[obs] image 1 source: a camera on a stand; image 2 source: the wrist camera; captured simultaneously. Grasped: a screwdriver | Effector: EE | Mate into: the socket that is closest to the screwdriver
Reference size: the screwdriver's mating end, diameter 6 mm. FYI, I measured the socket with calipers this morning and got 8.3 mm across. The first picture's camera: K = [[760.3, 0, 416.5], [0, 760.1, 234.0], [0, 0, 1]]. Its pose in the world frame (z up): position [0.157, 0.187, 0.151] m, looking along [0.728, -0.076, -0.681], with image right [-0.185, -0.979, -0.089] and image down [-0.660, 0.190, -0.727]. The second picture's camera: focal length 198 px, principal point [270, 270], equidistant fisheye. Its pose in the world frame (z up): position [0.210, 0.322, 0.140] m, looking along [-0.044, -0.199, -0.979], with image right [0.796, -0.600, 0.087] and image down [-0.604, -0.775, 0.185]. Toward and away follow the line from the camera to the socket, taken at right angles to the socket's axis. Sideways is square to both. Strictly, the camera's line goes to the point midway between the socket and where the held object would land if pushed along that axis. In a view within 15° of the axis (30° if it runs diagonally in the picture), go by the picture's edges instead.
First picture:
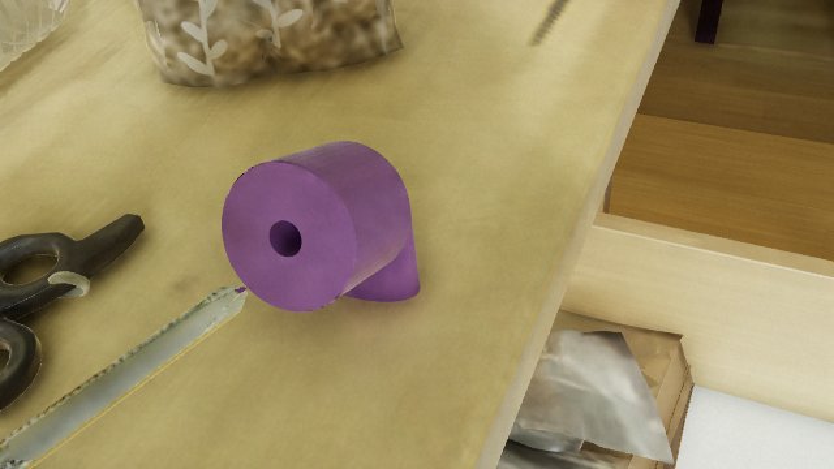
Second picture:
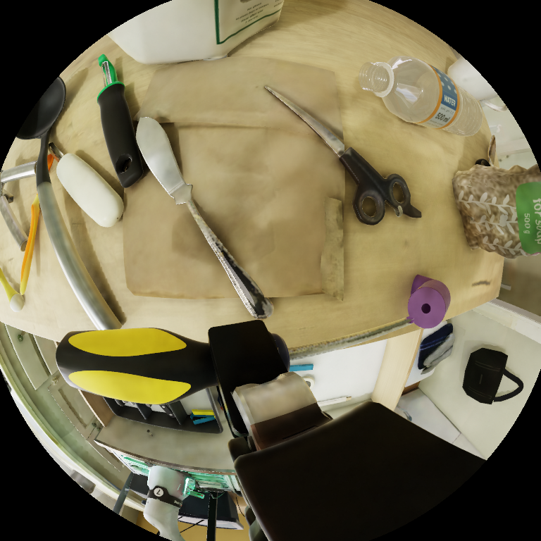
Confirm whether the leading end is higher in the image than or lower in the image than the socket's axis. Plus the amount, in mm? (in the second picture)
lower, 3.4 mm
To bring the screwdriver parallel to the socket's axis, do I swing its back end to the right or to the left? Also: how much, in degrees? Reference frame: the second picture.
right, 13°
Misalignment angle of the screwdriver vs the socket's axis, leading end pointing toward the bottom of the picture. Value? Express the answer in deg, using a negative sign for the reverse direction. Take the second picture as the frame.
+5
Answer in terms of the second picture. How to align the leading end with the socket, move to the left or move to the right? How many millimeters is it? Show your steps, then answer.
Leading end at [413, 319], socket at [426, 308]
Gap along the axis ≈ 19.5 mm
Pushed straight in, it lands at [420, 310]
Its miss has a component of 4.8 px to the left
Scale that way ≈ 1.13 px/mm
Offset = 4.8 / 1.13 = 4.2 mm
Final answer: right, 4.2 mm
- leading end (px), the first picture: [243, 290]
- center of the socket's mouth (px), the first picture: [285, 238]
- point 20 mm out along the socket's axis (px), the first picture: [229, 265]
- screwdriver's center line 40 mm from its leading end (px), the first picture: [72, 413]
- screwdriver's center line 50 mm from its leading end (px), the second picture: [369, 334]
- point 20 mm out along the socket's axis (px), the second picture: [419, 317]
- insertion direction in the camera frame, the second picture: [0.85, -0.15, 0.51]
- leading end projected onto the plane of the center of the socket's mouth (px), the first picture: [296, 261]
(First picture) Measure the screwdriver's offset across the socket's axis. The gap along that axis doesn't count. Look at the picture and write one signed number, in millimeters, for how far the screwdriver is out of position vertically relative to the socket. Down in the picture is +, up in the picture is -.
+5.4 mm
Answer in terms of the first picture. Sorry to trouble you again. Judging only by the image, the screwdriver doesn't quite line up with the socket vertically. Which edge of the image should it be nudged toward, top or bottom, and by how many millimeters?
Top, 5.4 mm
